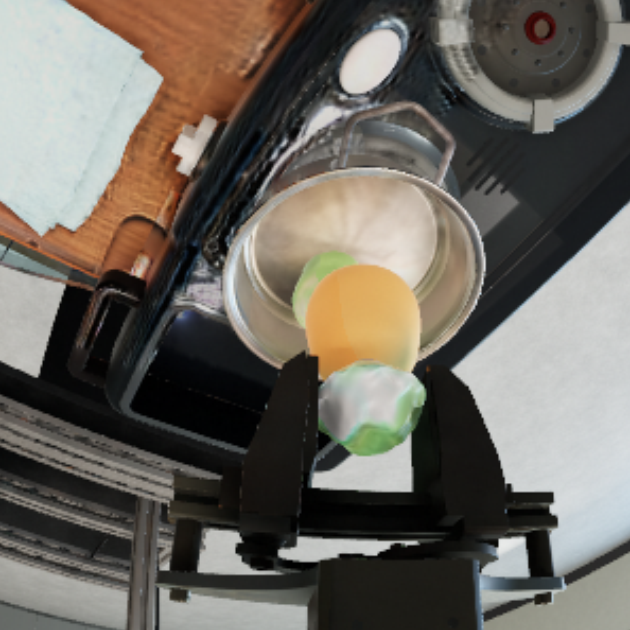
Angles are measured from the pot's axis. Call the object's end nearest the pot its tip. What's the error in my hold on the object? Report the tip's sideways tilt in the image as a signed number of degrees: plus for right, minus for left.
6°

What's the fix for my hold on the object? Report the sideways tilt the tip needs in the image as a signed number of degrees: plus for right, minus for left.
-6°

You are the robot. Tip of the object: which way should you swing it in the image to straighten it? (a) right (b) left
b

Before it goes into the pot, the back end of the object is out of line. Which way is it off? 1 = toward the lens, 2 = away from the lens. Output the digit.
1
